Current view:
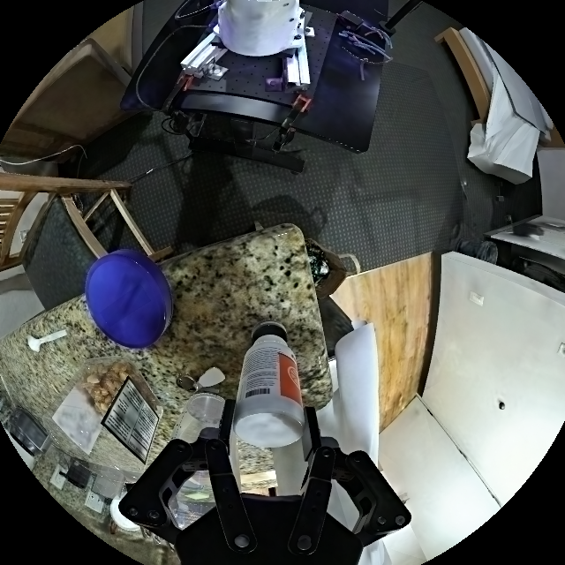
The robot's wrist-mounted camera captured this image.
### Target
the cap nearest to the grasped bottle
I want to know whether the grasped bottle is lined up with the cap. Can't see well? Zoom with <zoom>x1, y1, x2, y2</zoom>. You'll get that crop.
<zoom>190, 270, 340, 420</zoom>
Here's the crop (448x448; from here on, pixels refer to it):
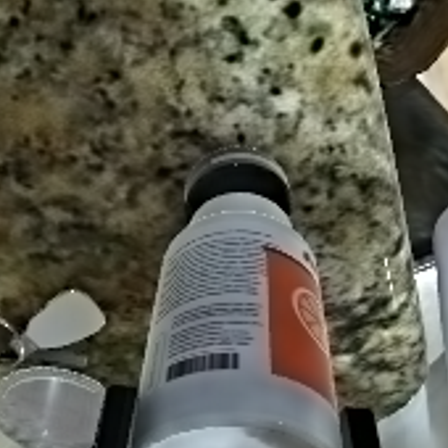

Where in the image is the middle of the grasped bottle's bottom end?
(240, 236)

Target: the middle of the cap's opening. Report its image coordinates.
(239, 209)

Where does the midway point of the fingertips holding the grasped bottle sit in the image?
(238, 413)

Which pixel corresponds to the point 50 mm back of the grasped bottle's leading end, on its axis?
(238, 332)

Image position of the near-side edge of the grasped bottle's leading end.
(234, 192)

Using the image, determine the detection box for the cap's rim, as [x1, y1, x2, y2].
[188, 166, 288, 249]

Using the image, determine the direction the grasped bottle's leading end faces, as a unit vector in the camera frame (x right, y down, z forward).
[-0.03, -0.30, 0.95]

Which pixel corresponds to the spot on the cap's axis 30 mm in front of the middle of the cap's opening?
(246, 258)

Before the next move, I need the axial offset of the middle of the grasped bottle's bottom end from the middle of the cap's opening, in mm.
12.7 mm

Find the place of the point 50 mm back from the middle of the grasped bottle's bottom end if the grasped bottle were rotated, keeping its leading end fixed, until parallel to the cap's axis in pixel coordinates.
(256, 333)

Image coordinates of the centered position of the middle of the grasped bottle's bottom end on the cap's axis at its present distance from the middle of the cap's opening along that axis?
(242, 229)

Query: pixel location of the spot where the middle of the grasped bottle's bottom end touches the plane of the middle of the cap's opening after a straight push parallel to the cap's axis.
(237, 216)

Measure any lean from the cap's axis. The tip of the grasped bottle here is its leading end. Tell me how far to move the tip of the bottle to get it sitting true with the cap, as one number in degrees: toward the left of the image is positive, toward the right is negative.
6°

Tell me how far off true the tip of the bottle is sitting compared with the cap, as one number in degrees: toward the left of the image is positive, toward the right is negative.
-6°

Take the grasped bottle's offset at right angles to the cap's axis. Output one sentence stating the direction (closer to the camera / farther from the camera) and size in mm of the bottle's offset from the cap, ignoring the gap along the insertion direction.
The bottle is 3.1 mm farther from the camera.

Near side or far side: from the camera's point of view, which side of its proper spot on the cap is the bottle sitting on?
Far side
